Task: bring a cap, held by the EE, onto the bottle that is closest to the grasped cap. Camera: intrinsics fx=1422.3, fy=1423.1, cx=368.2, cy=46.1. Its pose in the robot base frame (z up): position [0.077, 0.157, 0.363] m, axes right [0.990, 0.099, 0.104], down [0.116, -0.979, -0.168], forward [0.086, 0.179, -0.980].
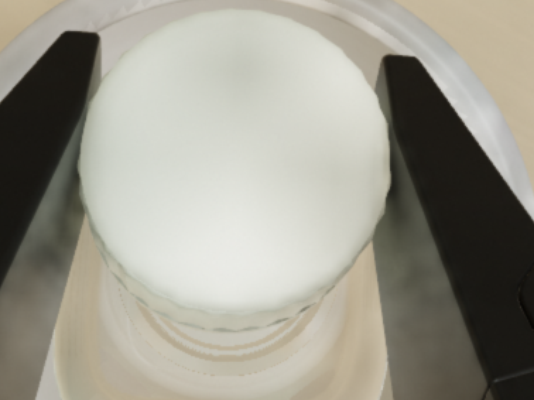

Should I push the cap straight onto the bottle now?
No. Tilt the cap's back end 7° toward the bottom of the picture, pivoting on its bottom. Shift the cap 7.4 mm toward the bottom of the picture. Then push it straight on.
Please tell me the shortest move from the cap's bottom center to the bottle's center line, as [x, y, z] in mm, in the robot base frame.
[1.0, -7.3, 0.0]
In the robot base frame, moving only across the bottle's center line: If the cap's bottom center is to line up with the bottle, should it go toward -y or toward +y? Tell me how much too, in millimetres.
-y, 7.3 mm
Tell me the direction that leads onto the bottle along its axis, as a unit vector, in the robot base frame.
[0.00, 0.00, -1.00]
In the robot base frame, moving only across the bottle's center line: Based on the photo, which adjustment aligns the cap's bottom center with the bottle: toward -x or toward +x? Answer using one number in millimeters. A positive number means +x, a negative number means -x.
1.0
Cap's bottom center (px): [230, 190]
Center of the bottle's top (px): [230, 257]
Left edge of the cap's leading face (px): [86, 188]
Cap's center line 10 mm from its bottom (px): [233, 172]
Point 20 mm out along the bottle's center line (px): [231, 253]
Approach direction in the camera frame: [-0.10, 0.17, 0.98]
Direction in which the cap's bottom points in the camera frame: [-0.13, 0.28, 0.95]
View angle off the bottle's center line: 1°
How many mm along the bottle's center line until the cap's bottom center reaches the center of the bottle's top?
Can't tell exactly from nearly end-on: roughly 5 to 23 mm. A look from the side would settle it.
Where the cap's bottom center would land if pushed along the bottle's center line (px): [229, 197]
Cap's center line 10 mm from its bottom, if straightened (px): [231, 183]
